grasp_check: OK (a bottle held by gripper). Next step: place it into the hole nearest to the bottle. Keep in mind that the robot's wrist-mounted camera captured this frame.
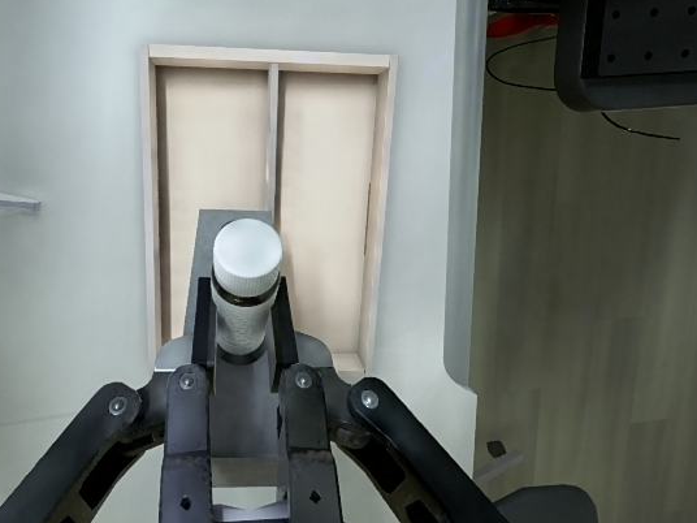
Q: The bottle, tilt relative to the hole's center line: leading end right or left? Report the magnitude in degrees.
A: left, 1°
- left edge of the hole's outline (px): (212, 337)
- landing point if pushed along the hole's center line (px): (239, 334)
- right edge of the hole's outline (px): (268, 340)
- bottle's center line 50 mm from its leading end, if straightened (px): (244, 259)
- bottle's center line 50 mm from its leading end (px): (244, 285)
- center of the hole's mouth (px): (240, 338)
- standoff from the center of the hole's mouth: 0.0037 m
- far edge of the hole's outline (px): (241, 314)
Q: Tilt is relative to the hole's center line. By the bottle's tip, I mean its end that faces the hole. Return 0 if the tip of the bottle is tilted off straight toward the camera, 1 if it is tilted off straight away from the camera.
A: 1
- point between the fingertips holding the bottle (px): (242, 291)
